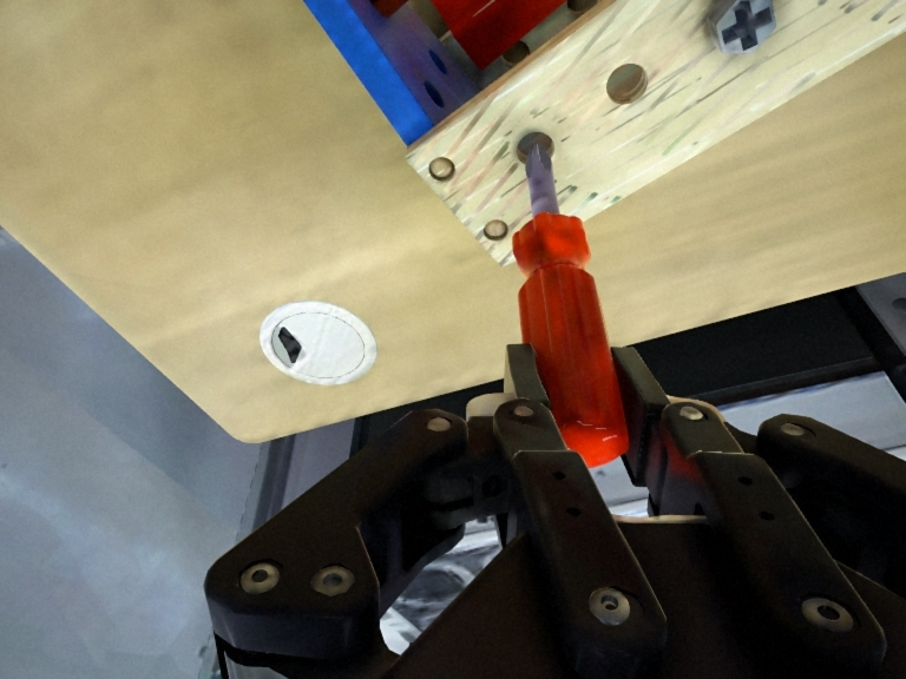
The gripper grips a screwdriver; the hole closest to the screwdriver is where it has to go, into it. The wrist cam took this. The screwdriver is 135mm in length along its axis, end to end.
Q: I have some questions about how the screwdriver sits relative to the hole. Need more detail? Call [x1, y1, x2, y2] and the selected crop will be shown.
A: [470, 80, 590, 200]
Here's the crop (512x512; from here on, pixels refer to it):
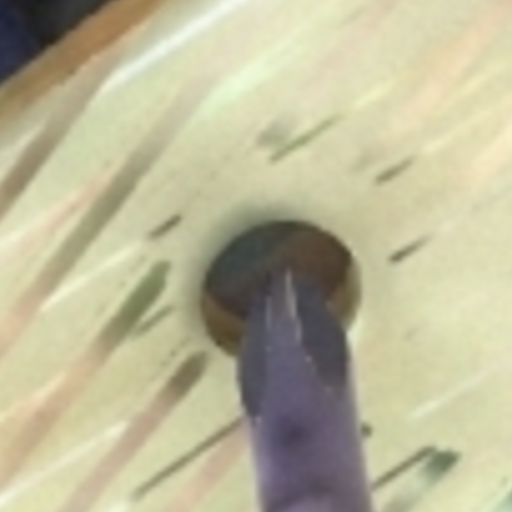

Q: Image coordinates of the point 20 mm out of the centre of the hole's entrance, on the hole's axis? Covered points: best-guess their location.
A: [300, 403]

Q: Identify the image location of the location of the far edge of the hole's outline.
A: [294, 367]

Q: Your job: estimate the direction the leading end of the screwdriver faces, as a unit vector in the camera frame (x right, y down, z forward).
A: [0.01, -0.76, 0.65]

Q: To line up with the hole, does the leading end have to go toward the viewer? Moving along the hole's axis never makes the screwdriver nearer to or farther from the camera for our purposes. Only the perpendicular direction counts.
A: no

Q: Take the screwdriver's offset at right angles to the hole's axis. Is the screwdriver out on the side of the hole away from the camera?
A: No

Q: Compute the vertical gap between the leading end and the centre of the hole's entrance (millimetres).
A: 5

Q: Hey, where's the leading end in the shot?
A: [283, 288]

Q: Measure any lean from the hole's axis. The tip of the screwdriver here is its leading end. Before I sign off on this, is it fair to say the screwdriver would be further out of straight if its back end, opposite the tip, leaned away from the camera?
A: Yes

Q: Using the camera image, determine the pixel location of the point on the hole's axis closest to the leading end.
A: [286, 322]

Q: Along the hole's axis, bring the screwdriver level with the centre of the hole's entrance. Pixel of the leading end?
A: [278, 262]

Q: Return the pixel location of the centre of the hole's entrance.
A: [282, 296]
